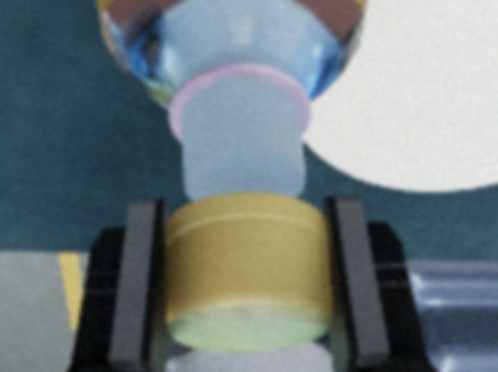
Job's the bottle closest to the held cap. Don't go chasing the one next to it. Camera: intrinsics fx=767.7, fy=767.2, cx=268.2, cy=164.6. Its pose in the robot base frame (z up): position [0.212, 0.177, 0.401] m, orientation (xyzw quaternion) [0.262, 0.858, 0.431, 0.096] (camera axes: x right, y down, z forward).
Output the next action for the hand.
Swing the held cap's tail end 8° toward the camera, pivoting on its leading end. Move the held cap 9 mm away from the camera. Then push it straight on.

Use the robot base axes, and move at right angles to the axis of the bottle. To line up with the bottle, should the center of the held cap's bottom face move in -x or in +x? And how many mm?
5 mm +x

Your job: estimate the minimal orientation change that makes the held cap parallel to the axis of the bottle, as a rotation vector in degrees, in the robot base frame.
[6, -5, 0]

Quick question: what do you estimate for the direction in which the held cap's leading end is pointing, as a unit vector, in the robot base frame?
[-0.08, -0.11, -0.99]

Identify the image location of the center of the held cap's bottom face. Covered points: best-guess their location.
(245,228)

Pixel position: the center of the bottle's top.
(244,184)

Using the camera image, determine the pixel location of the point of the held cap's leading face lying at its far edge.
(247,259)

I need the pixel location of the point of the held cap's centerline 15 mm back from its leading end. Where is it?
(247,300)

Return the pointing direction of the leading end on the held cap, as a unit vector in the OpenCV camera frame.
[-0.05, -0.87, 0.50]

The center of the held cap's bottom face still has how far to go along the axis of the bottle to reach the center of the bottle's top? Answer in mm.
18 mm

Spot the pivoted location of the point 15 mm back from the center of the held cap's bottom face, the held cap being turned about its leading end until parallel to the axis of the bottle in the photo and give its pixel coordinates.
(248,295)

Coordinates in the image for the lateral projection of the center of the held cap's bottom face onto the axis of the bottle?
(248,252)

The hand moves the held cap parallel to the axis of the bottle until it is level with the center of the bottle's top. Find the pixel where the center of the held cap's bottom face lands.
(242,159)
